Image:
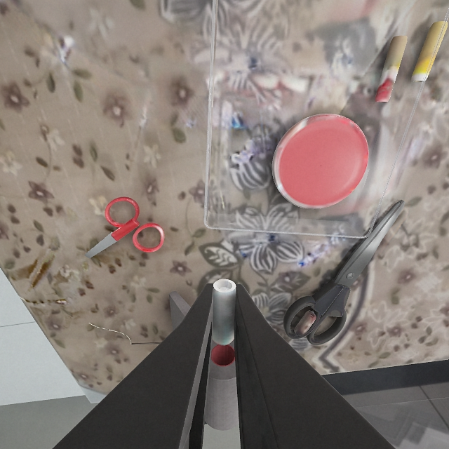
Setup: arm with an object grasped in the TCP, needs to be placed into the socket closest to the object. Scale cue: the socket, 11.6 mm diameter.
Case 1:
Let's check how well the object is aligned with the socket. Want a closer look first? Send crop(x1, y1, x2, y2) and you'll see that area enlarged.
crop(130, 240, 300, 410)
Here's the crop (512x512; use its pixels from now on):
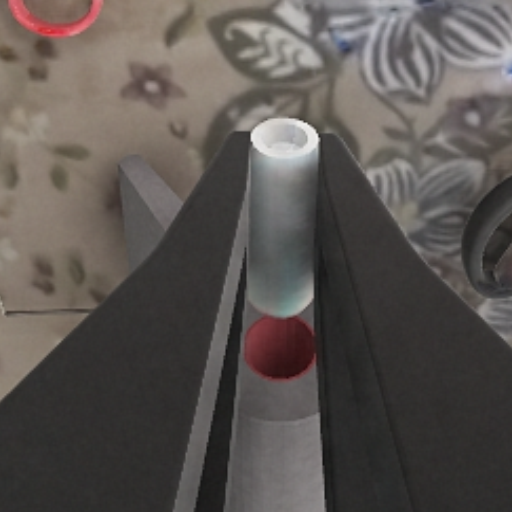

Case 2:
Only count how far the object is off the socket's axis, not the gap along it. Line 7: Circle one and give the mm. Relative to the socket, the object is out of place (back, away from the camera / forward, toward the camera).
Forward, toward the camera, 3.9 mm

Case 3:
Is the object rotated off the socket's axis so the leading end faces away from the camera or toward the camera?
toward

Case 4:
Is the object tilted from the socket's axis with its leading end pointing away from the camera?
no

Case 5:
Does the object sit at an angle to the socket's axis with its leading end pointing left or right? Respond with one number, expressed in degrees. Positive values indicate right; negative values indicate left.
-1.2

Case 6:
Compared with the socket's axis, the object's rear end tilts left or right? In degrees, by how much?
right, 1.2°
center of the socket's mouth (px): (280, 345)
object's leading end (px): (279, 293)
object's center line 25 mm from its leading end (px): (283, 156)
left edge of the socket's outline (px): (245, 345)
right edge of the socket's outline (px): (316, 346)
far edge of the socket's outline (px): (280, 315)
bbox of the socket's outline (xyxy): [245, 315, 315, 378]
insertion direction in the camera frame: [-0.01, 0.91, 0.42]
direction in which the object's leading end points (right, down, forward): [-0.03, 0.93, 0.37]
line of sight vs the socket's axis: 37.3°

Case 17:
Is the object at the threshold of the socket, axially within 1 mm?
no
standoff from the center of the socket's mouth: 16.6 mm
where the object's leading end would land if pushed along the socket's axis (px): (279, 367)
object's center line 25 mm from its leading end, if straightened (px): (280, 162)
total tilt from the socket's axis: 3.1°
